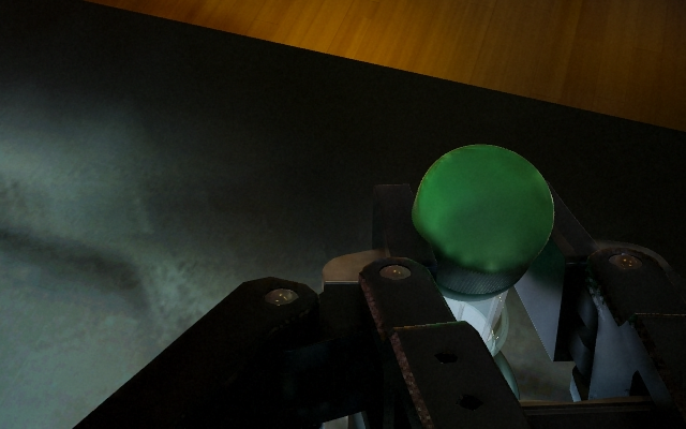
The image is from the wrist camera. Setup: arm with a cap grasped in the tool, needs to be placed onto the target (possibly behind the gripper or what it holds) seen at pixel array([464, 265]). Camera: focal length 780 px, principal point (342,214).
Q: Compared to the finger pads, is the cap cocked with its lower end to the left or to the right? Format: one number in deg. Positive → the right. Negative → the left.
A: +1

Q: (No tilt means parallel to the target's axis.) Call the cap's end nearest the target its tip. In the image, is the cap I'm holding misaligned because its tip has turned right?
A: No

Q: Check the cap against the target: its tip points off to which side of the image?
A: Left

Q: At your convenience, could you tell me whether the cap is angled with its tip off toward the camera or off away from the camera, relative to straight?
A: Away

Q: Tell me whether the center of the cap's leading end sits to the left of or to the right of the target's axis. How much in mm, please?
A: 0.7 mm left

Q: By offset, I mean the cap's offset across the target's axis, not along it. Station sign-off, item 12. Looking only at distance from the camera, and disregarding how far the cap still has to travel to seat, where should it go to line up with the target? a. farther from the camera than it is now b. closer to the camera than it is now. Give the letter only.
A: b

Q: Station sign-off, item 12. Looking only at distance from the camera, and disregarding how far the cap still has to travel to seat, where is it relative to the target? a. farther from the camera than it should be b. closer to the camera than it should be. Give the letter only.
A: a

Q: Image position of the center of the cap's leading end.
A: (466,243)

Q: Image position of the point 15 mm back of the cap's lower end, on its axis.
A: (479,219)

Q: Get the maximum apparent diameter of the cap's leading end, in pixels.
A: 122

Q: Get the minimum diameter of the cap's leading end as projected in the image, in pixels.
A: 112

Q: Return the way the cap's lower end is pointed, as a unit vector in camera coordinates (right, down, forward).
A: [-0.02, 0.34, 0.94]

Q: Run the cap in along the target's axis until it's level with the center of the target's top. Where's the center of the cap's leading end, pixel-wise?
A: (462,258)

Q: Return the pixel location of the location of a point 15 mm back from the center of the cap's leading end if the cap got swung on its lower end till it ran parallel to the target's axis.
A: (476,198)
